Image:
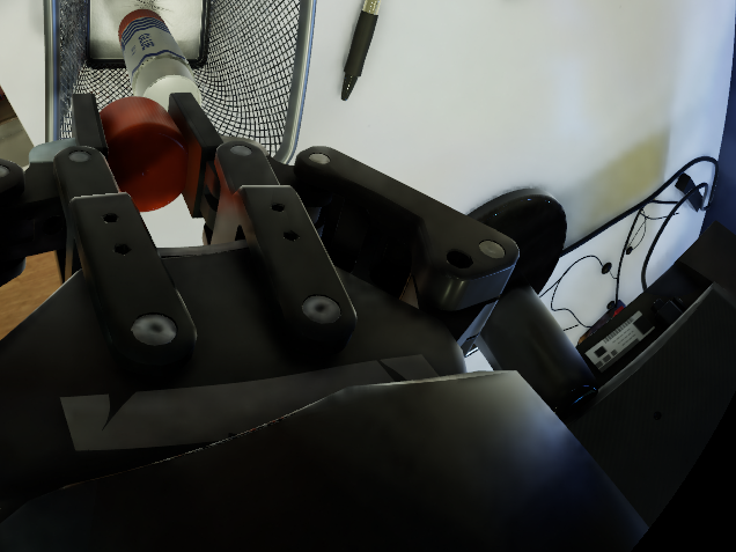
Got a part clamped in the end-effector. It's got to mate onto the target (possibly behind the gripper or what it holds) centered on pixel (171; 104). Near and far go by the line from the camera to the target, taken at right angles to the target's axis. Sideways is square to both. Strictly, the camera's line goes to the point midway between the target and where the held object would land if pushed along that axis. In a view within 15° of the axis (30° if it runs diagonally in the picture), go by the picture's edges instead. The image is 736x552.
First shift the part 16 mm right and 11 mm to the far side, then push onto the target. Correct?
Not yet. Tilt the part's rear end 5° left and 3° to the far side, pivoting on its leading end. Then make that move, and slide it straight on.
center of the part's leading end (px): [131, 137]
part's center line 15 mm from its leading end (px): [140, 157]
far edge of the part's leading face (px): [143, 174]
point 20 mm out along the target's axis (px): [180, 127]
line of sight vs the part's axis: 24°
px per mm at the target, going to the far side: 2.4
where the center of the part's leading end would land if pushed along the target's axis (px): [122, 91]
